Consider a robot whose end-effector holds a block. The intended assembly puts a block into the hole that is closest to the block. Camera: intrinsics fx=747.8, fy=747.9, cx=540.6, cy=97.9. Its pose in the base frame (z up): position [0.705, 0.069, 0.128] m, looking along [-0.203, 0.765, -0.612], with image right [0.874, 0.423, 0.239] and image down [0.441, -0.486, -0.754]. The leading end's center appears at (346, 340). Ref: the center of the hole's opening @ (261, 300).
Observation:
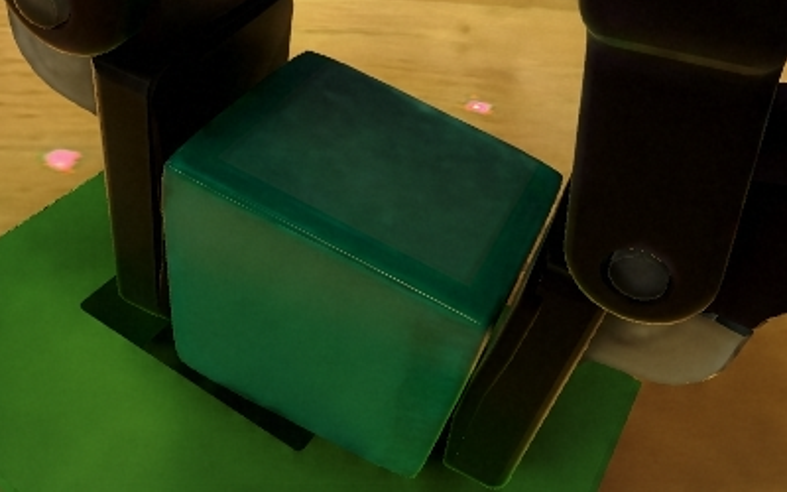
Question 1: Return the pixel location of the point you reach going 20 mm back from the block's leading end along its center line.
(368, 244)
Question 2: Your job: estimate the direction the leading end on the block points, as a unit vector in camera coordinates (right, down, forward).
[-0.29, 0.74, 0.61]
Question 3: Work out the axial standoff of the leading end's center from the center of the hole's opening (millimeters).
3 mm
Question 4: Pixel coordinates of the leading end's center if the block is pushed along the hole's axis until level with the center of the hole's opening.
(344, 351)
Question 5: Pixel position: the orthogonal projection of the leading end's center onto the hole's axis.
(261, 289)
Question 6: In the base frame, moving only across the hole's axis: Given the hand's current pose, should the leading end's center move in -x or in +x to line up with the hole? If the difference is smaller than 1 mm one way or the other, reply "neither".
-x
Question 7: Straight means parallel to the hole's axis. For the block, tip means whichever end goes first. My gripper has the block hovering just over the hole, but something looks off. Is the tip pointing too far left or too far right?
Too far left.
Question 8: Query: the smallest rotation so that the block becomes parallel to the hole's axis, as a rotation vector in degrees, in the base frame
[1, -3, 0]
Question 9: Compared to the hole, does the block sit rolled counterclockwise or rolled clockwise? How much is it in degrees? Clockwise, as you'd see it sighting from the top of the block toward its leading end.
counterclockwise, 6.0°
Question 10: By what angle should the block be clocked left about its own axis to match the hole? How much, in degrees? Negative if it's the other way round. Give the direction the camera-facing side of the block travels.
6.0
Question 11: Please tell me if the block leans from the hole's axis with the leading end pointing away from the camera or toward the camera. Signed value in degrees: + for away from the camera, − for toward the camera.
1.2
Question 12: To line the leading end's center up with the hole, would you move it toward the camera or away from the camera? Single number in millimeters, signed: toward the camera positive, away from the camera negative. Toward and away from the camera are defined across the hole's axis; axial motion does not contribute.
-8
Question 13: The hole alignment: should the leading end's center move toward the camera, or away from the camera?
away
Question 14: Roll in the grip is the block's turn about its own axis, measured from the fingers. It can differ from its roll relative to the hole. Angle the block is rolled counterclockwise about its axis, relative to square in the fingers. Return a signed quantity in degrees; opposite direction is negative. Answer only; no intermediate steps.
-0.5
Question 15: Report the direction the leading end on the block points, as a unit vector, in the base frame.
[-0.05, -0.01, -1.00]
